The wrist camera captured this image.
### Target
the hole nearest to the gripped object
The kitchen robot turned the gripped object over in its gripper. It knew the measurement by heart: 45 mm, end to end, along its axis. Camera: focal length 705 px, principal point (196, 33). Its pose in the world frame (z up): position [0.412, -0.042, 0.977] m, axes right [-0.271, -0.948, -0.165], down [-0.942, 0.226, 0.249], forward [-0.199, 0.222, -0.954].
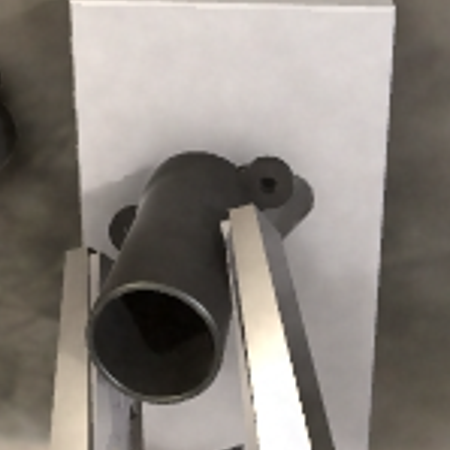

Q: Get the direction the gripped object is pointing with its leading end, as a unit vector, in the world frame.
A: [0.00, 0.00, -1.00]
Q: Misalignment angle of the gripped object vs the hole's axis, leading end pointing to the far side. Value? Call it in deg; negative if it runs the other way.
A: 0
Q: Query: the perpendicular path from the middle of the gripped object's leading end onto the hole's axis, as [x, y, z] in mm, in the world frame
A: [-5.6, -1.4, 0.0]
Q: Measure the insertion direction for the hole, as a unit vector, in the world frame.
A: [0.00, 0.00, -1.00]
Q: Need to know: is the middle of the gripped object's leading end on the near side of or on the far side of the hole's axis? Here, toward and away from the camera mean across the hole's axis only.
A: Near side
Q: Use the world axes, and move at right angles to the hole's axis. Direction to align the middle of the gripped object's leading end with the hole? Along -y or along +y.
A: -y
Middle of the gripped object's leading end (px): (200, 203)
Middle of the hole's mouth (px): (214, 224)
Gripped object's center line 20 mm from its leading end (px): (182, 255)
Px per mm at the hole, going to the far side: 4.2
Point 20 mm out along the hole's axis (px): (199, 279)
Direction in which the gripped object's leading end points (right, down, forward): [0.17, -0.25, 0.95]
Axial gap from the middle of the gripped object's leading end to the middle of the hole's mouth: 0.5 mm
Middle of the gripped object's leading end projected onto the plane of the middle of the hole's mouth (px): (200, 202)
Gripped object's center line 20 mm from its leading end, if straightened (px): (183, 255)
